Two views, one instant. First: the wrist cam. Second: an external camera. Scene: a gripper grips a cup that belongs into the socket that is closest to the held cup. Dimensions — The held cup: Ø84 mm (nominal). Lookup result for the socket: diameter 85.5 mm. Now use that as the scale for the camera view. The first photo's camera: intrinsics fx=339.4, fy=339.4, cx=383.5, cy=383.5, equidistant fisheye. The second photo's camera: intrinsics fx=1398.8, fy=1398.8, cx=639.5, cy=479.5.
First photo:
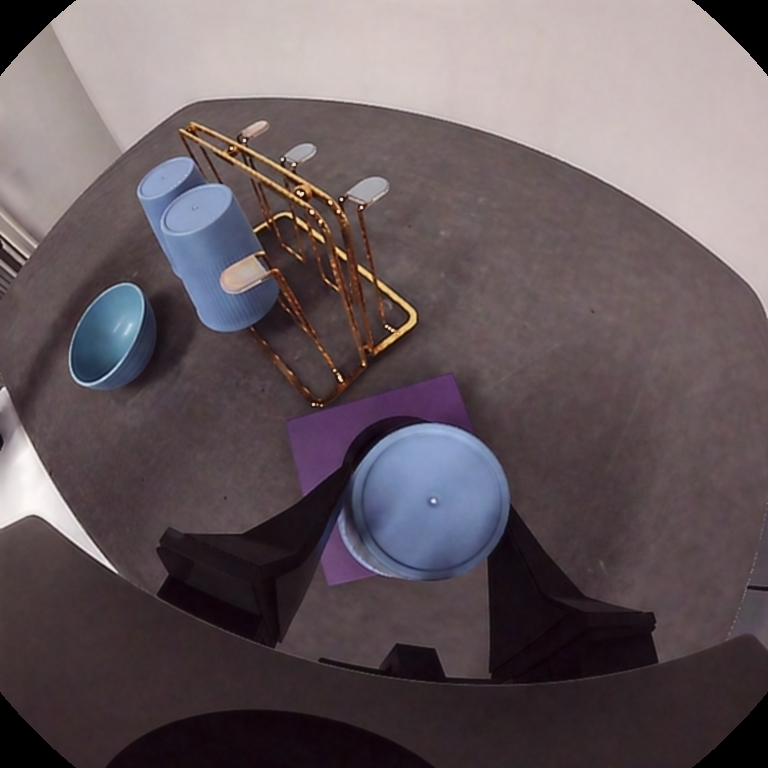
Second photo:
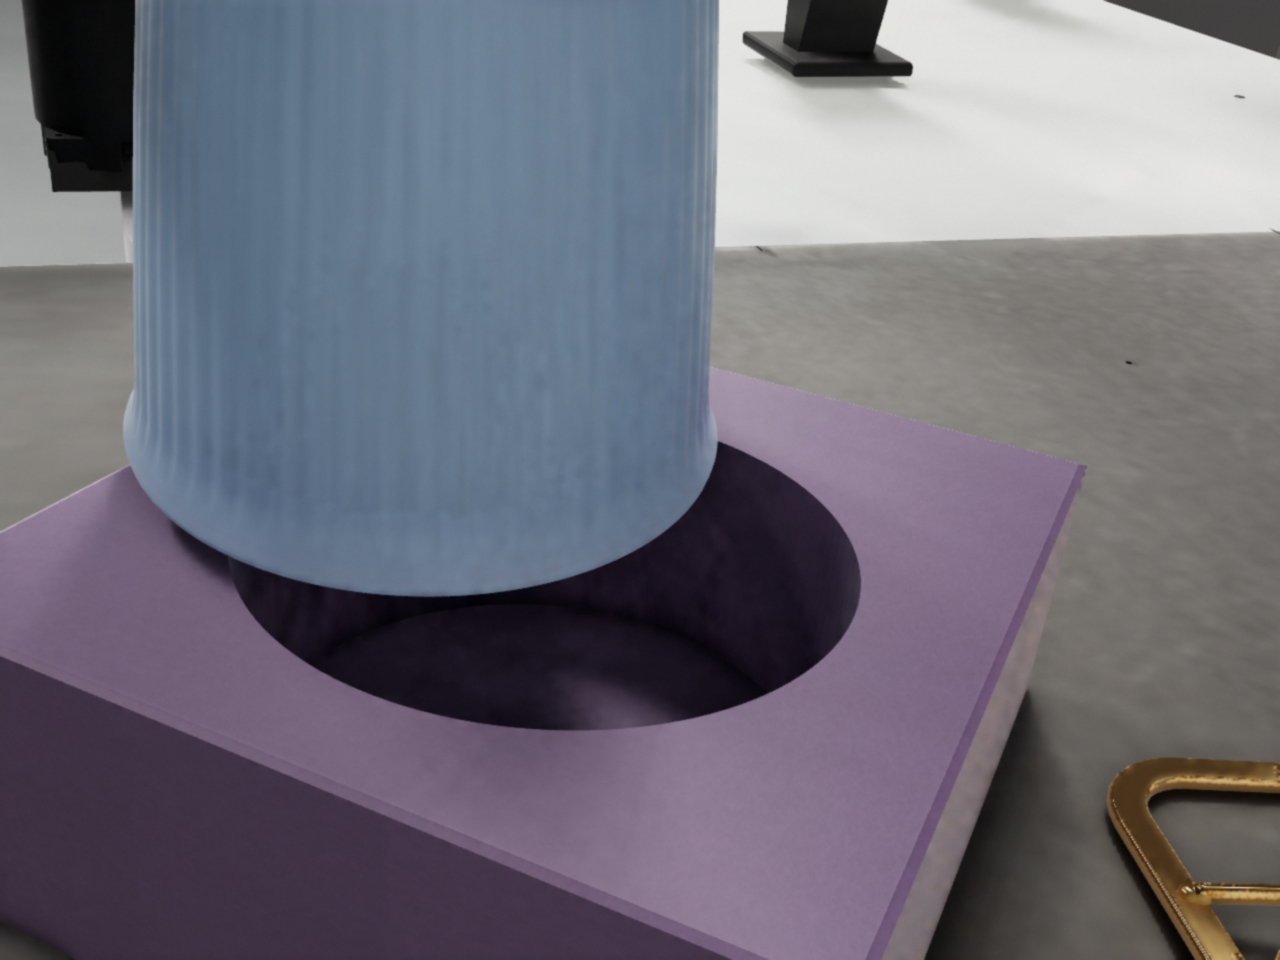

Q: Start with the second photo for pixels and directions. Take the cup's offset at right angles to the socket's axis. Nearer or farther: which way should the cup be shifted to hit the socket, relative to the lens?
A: Nearer
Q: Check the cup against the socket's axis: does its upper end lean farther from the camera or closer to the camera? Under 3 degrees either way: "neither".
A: closer
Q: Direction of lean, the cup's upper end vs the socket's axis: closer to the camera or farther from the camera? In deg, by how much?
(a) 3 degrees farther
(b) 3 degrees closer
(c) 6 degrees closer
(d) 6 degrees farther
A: c
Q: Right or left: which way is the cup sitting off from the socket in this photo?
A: left
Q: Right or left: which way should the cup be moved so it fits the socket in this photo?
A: right
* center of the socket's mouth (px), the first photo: [403, 476]
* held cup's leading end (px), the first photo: [402, 514]
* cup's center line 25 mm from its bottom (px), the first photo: [407, 512]
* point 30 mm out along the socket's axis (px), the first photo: [404, 472]
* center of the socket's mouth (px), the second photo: [551, 536]
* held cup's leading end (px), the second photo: [429, 417]
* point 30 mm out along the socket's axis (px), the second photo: [565, 333]
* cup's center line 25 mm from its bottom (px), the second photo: [432, 261]
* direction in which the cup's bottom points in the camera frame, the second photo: [-0.10, 0.83, 0.56]
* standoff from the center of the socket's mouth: 8.1 mm
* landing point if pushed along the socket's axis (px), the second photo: [428, 467]
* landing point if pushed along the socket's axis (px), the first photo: [402, 513]
